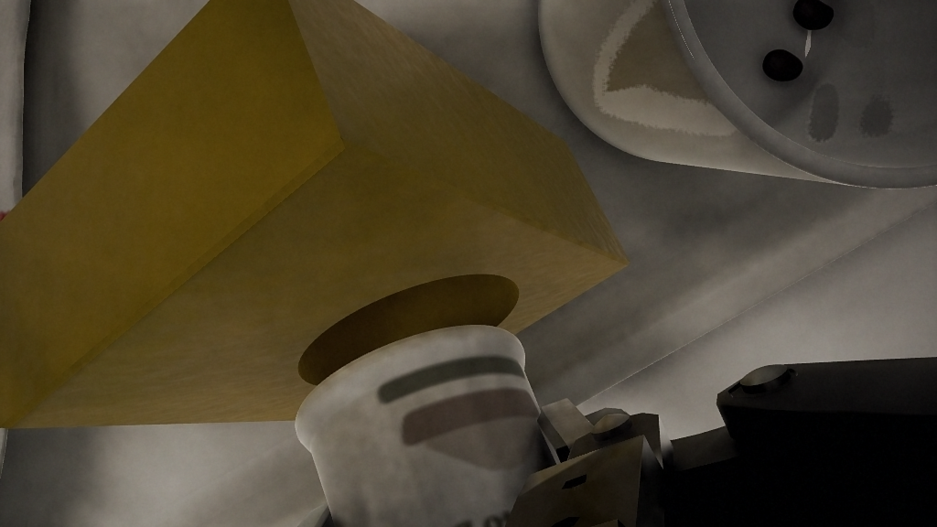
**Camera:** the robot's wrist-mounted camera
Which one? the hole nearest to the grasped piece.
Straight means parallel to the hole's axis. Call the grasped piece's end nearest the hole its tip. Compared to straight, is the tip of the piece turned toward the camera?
No
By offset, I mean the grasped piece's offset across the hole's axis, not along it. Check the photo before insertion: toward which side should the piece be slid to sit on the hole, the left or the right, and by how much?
The right, 3.6 mm
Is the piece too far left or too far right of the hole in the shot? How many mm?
Left, 3.6 mm
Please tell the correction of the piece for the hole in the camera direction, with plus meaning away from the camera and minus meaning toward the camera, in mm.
+4.5 mm
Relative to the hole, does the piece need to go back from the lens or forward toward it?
Back from the lens, 4.5 mm.
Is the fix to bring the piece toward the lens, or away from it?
Away from the lens, 4.5 mm.
